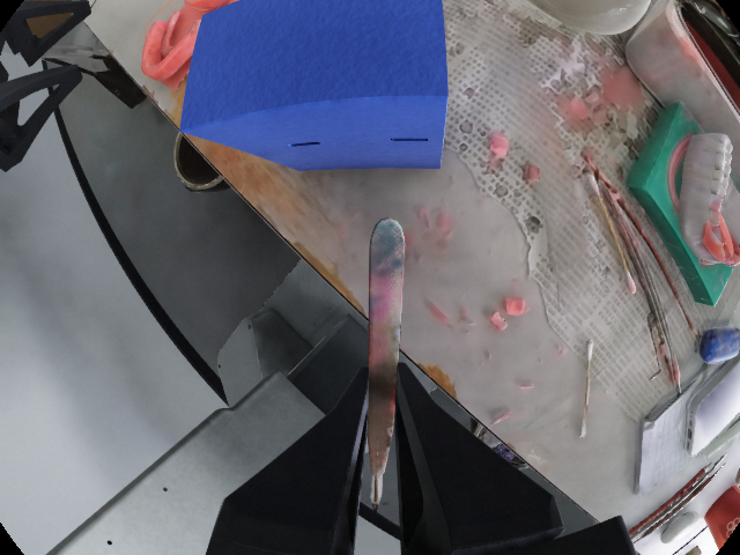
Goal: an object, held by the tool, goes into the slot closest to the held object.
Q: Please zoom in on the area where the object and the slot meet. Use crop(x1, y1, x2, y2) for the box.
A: crop(250, 60, 530, 340)
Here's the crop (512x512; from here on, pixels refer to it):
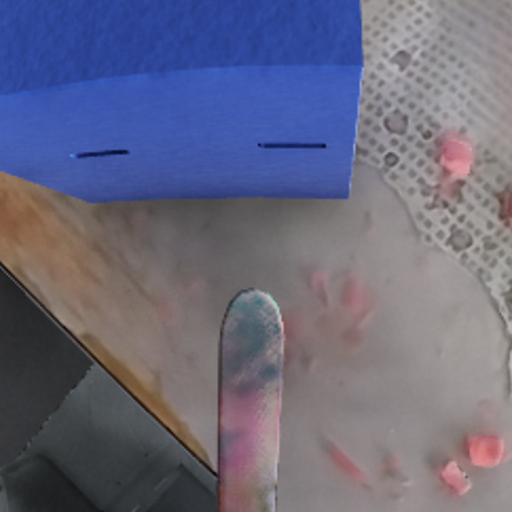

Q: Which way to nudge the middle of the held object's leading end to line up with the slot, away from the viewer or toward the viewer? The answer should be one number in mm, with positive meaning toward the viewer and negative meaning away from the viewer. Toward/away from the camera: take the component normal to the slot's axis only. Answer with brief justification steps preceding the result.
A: Leading end at (253,287), slot at (292,145)
Gap along the axis ≈ 27.5 mm
Pushed straight in, it lands at (256,142)
Its miss has a component of 2.5 px toward the viewer
Scale that way ≈ 1.45 px/mm
Offset = 2.5 / 1.45 = 1.7 mm
=> -1.7

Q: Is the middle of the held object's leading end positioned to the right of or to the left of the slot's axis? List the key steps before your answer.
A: Leading end at (253,287), slot at (292,145)
Gap along the axis ≈ 27.5 mm
Pushed straight in, it lands at (256,142)
Its miss has a component of 35.8 px to the left
Scale that way ≈ 5.39 px/mm
Offset = 35.8 / 5.39 = 6.6 mm
=> Left

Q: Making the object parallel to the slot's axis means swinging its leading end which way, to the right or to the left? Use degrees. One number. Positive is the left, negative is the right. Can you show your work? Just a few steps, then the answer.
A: Leading end at (253,287)
30 mm back along its center line: (248,449)
If it were straight, that would be at (248,448)
The difference has a component of 0.2 px to the right
At about 5.3 px/mm, that's 0.2 / 5.3 = 0.0 mm
Its tail end leans asin(0.0 / 30) = 0° that way
=> 0
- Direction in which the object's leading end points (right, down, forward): [0.03, -0.99, -0.14]
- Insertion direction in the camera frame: [0.02, -0.98, -0.17]
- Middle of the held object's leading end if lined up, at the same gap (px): (289,289)
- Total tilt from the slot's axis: 2°
